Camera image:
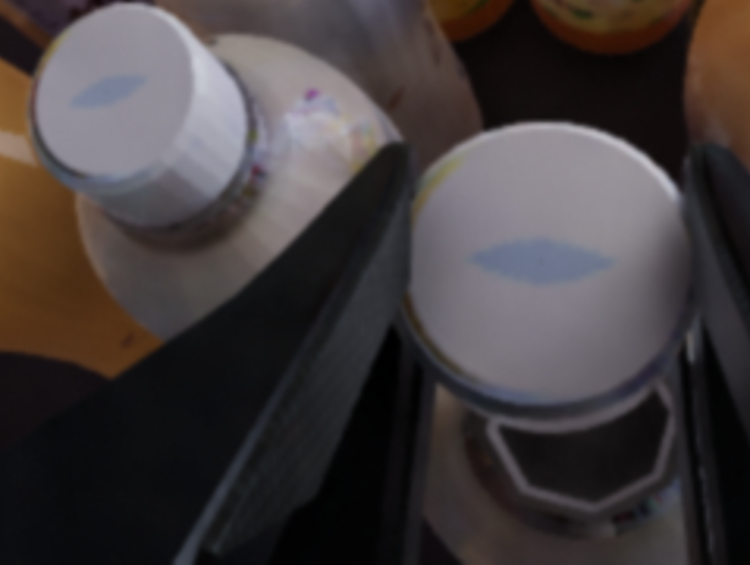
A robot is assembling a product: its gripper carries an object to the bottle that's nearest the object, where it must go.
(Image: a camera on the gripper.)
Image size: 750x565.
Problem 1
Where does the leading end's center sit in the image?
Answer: [551, 300]
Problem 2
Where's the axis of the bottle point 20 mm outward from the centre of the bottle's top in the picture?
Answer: [584, 418]
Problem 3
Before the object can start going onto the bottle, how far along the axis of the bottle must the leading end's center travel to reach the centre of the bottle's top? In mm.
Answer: Hard to tell when looking along the axis: about 0 to 11 mm. A look from the side would help.
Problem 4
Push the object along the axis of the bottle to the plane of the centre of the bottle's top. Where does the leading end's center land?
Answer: [554, 310]
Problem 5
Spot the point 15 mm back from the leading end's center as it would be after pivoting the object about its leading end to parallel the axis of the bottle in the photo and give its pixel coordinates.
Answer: [545, 278]
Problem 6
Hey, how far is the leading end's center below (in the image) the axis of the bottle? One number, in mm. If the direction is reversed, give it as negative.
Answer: -13.9
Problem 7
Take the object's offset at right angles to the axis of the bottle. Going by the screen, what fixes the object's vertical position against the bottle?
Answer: Bring it lower
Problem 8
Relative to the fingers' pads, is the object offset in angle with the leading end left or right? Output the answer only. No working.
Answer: Right
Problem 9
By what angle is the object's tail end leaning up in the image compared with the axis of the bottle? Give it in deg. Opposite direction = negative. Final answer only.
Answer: 3
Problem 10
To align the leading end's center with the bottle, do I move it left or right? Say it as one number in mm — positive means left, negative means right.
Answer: -3.7
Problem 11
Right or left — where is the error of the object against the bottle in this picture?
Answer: Left
